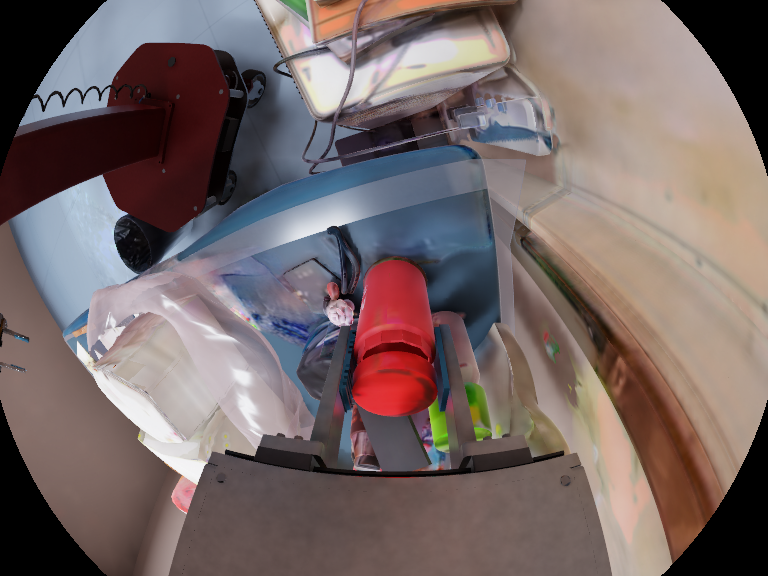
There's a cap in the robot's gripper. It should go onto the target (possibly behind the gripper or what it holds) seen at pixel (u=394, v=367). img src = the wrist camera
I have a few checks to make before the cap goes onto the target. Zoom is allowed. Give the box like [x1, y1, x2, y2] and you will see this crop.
[360, 290, 500, 430]
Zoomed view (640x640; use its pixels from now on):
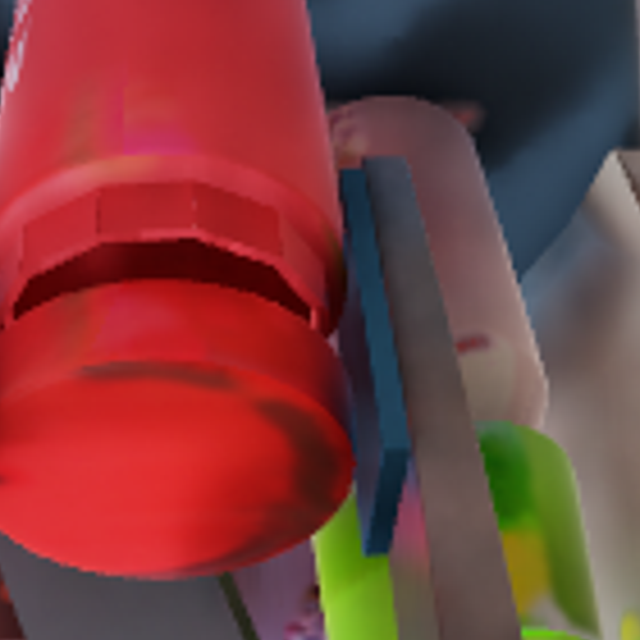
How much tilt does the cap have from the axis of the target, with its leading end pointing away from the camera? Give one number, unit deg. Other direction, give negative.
-0.9
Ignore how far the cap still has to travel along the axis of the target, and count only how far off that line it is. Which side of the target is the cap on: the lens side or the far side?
the far side
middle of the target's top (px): (159, 352)
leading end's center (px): (160, 406)
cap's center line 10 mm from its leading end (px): (159, 471)
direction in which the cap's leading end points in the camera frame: [0.04, -0.54, 0.84]
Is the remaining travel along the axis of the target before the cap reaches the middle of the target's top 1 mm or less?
yes
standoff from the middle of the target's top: 0.8 mm
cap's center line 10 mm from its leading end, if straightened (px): (159, 470)
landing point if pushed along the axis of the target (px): (160, 401)
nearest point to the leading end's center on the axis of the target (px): (159, 357)
